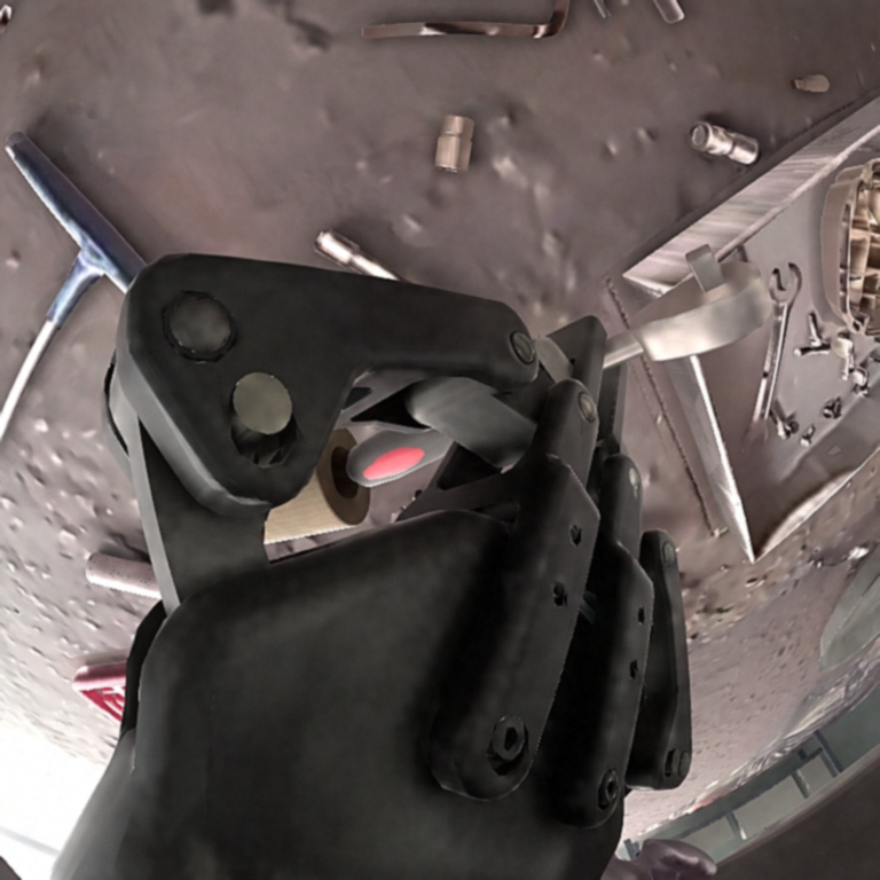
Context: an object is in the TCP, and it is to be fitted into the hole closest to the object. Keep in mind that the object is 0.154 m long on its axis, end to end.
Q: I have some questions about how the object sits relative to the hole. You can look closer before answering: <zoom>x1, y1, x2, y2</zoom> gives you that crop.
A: <zoom>280, 360, 480, 560</zoom>
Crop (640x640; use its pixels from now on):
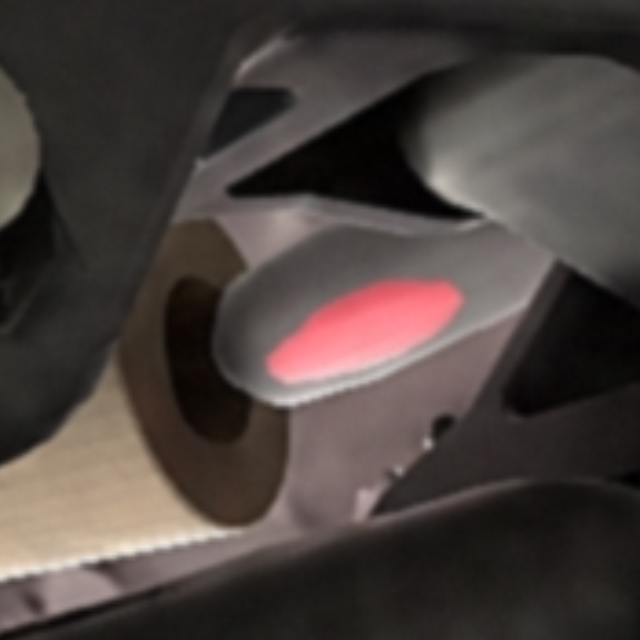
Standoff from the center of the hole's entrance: 5 mm
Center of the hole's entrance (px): [209, 360]

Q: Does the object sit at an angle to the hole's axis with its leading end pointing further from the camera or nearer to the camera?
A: Further

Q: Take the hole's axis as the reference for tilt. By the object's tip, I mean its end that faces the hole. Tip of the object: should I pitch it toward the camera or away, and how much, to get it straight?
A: Toward, 27°
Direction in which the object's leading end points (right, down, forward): [-0.68, 0.30, 0.66]
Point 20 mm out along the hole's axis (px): [349, 322]
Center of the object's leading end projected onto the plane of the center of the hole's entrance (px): [209, 360]

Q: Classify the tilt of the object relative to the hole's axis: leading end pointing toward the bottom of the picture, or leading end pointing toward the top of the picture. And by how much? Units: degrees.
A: Down, 6°
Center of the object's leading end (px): [243, 351]
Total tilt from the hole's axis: 27°
